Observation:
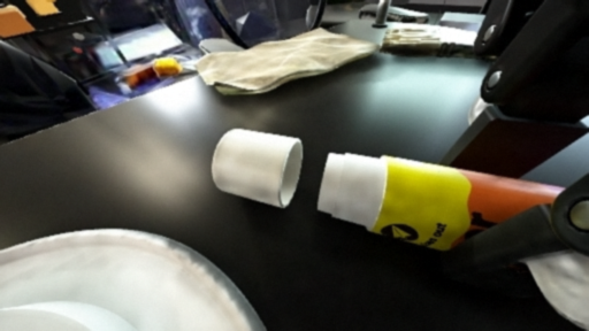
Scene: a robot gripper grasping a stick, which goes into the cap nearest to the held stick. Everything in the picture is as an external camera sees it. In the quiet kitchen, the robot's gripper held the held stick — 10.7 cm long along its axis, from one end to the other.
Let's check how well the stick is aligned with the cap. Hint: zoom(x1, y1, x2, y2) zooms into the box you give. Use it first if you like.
zoom(230, 21, 540, 331)
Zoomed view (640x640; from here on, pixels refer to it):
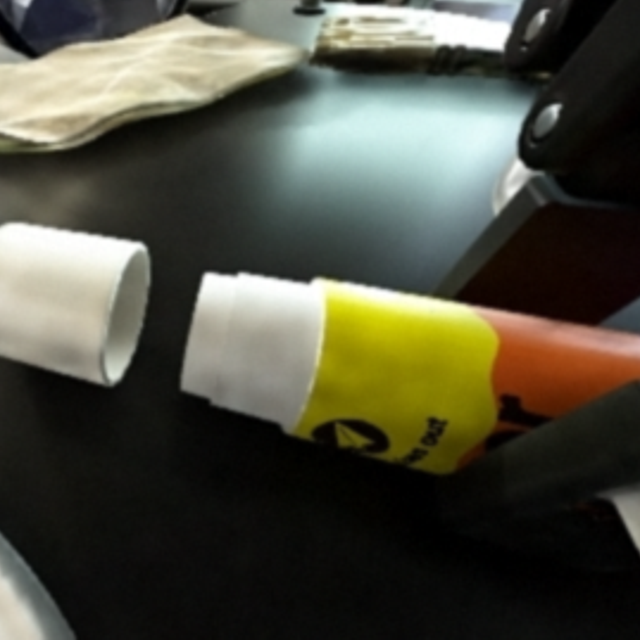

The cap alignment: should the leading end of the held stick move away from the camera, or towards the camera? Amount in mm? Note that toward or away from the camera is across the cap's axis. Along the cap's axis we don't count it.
0 mm
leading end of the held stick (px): (191, 330)
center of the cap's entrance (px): (129, 315)
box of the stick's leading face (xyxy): [177, 272, 204, 389]
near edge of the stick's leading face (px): (187, 329)
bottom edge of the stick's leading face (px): (179, 389)
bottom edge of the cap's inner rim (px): (114, 381)
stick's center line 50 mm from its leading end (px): (481, 394)
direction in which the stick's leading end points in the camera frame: [-0.95, -0.20, 0.23]
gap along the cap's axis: 13 mm
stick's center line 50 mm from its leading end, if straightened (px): (483, 395)
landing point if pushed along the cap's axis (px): (128, 316)
